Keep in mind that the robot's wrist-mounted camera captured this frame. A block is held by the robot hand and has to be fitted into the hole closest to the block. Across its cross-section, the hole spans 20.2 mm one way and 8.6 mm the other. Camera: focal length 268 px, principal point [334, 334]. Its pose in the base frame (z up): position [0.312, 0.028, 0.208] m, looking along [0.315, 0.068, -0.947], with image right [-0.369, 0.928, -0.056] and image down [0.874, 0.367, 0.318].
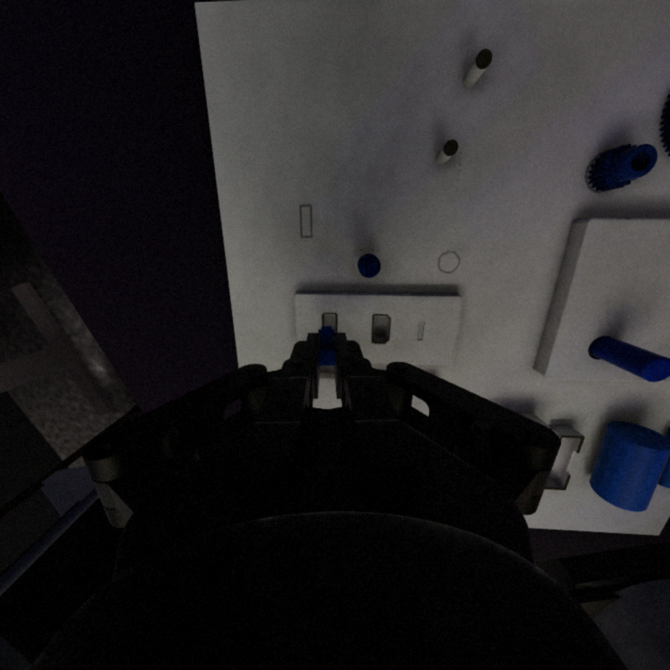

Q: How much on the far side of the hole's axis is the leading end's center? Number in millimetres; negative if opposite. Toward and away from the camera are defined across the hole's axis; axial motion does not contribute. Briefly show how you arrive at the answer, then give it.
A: Leading end at [327, 338], hole at [329, 327]
Gap along the axis ≈ 23.8 mm
Pushed straight in, it lands at [329, 328]
Its miss has a component of 0.1 px farther from the camera
Scale that way ≈ 1.31 px/mm
Offset = 0.1 / 1.31 = 0.1 mm
Answer: 0.1
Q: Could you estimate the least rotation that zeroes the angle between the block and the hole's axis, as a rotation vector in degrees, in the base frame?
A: [7, -2, 0]
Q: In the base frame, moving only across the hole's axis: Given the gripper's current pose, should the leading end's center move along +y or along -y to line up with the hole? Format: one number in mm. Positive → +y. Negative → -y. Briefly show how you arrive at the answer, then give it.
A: Move right ≈ -0.2 mm, along [-0.14, 0.99, 0.00]
Move farther from the camera ≈ -0.1 mm, along [0.99, 0.14, 0.00]
y: -0.2 × 0.99 + -0.1 × 0.14 = -0.2 mm
Answer: -0.2
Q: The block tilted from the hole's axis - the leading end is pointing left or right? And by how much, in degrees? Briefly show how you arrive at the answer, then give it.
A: Leading end at [327, 338]
20 mm back along its center line: [327, 352]
If it were straight, that would be at [324, 350]
The difference has a component of 3.9 px right
At about 1.75 px/mm, that's 3.9 / 1.75 = 2.2 mm
Its rear end leans asin(2.2 / 20) = 6° that way, so its leading end points left
Answer: Left, 6°
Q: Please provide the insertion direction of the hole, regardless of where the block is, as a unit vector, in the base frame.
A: [0.00, 0.00, -1.00]
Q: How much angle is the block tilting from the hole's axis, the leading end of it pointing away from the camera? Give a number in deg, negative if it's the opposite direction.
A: -3
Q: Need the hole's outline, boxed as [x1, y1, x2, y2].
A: [323, 314, 335, 341]
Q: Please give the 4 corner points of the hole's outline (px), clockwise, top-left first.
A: [323, 314], [335, 314], [335, 341], [324, 340]
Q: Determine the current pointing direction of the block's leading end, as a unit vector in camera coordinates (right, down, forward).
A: [-0.04, -0.39, 0.92]
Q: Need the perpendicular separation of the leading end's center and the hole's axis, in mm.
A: 0.2 mm
